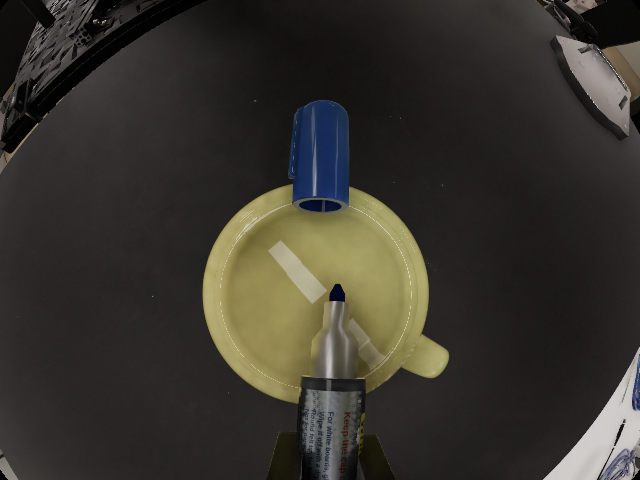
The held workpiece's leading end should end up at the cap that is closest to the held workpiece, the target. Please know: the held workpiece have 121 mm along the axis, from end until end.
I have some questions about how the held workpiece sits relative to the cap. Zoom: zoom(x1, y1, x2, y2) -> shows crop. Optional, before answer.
zoom(200, 160, 450, 410)
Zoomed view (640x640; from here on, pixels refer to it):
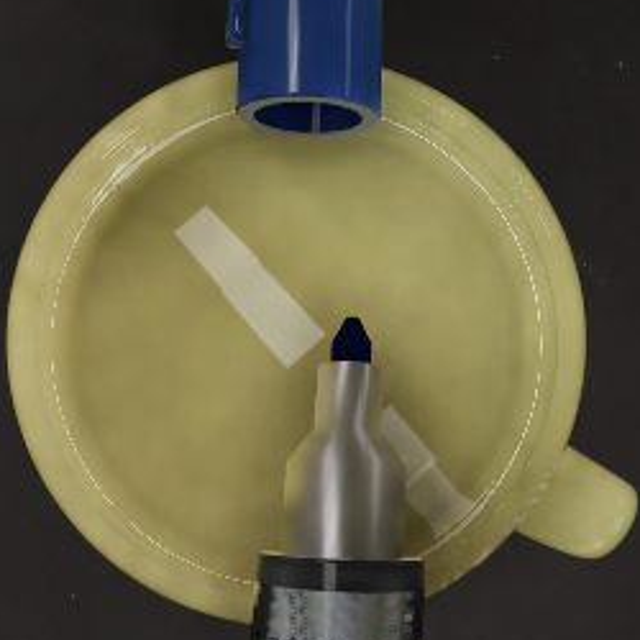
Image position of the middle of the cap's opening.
[307, 118]
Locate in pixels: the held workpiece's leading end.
[352, 316]
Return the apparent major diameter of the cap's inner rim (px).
109 px
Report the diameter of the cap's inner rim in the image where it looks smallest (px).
31 px
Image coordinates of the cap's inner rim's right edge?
[362, 119]
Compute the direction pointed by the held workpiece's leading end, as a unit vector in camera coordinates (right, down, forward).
[0.06, -0.89, 0.45]
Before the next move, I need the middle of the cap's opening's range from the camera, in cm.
8.4 cm
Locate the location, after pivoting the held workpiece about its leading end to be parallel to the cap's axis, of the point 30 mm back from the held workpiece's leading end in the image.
[342, 563]
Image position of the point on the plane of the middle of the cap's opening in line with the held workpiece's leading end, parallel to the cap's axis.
[358, 120]
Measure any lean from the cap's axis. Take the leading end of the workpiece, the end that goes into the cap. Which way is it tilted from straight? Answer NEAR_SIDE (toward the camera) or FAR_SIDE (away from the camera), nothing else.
FAR_SIDE
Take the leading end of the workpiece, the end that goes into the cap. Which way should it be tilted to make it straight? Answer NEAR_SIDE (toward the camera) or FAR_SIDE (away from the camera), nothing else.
NEAR_SIDE
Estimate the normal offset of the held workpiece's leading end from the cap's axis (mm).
6 mm
